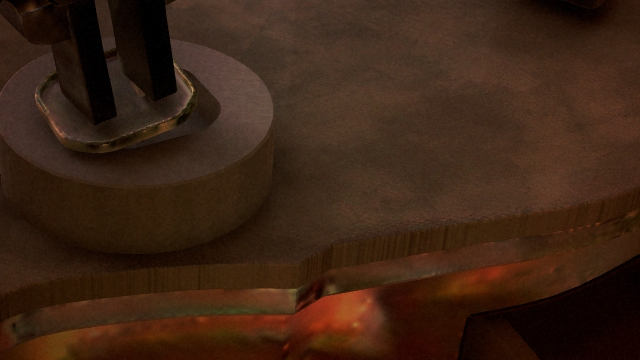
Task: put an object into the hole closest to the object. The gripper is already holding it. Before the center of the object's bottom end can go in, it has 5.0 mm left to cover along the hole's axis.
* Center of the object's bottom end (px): (117, 101)
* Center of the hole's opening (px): (137, 104)
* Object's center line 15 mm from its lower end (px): (111, 58)
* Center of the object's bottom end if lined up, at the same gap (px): (137, 89)
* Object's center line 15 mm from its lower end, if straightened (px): (116, 54)
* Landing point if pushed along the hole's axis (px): (117, 117)
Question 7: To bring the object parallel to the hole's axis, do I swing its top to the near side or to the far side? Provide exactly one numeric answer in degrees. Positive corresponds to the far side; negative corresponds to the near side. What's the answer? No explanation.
8.1
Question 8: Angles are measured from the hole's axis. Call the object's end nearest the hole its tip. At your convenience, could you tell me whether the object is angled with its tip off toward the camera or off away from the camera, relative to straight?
Away
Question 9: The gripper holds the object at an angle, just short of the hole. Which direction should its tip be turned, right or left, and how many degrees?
Left, 4.5 degrees
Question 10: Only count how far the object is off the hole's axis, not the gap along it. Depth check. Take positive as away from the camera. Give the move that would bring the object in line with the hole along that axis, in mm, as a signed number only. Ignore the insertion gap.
+6.4
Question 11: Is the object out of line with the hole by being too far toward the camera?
Yes
